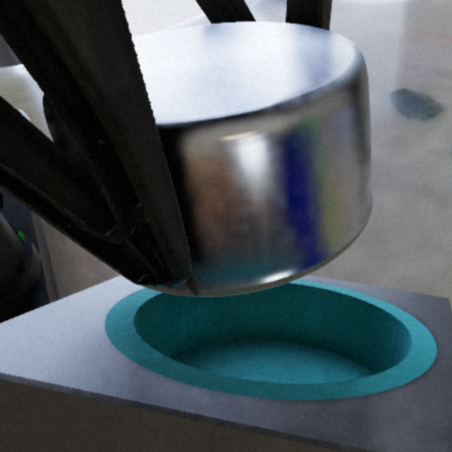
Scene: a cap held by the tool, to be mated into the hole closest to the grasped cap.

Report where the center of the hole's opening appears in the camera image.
[278, 319]
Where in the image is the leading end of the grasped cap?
[238, 210]
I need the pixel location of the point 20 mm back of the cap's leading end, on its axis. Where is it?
[223, 137]
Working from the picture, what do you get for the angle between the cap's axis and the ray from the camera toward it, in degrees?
59
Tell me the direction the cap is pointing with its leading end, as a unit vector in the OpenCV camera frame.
[0.06, 0.72, 0.69]
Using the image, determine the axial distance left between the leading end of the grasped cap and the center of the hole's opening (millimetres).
27
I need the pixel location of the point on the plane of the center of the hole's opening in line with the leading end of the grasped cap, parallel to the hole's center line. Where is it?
[232, 307]
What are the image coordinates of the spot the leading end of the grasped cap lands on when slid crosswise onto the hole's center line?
[287, 219]
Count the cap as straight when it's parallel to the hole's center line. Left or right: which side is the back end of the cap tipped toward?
Left
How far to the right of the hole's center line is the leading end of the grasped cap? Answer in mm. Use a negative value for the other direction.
-13
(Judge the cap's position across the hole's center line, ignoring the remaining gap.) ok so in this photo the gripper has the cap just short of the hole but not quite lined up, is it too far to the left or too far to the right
too far to the left
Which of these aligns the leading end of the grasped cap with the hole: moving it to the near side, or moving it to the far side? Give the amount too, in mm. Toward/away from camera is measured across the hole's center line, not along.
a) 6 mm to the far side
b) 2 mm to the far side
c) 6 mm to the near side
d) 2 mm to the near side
c
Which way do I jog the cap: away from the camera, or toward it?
toward
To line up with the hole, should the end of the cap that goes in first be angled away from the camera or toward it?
toward
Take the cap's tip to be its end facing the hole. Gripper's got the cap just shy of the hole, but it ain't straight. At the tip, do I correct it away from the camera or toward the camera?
Toward
